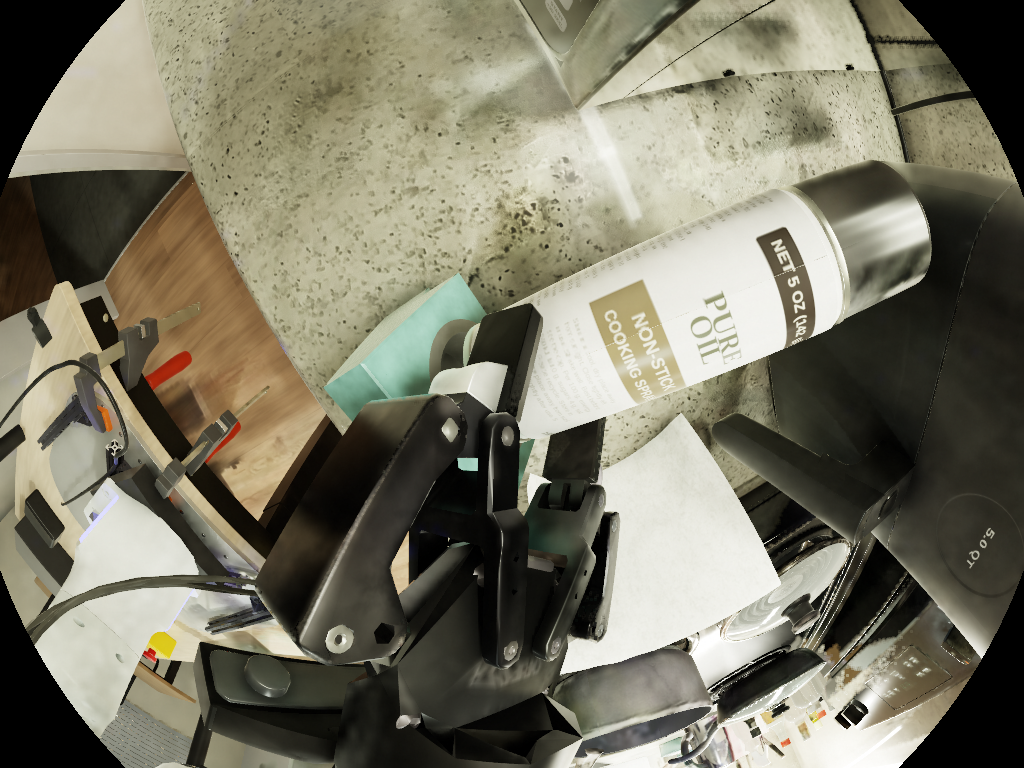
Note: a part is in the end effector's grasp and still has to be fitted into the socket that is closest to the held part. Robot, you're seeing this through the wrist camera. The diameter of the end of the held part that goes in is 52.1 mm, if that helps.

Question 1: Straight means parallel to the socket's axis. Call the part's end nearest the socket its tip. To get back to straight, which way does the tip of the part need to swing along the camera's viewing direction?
Away from the camera
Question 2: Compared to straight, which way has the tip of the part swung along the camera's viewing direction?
Toward the camera
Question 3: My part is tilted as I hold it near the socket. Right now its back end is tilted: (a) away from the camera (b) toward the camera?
a
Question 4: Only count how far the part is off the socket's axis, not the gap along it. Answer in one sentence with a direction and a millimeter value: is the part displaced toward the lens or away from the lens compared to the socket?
It is displaced 7.1 mm toward the lens.
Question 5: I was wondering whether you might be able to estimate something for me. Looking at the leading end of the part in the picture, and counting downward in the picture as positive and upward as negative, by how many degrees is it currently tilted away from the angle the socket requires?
+2°
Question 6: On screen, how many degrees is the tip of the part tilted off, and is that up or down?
2°, down
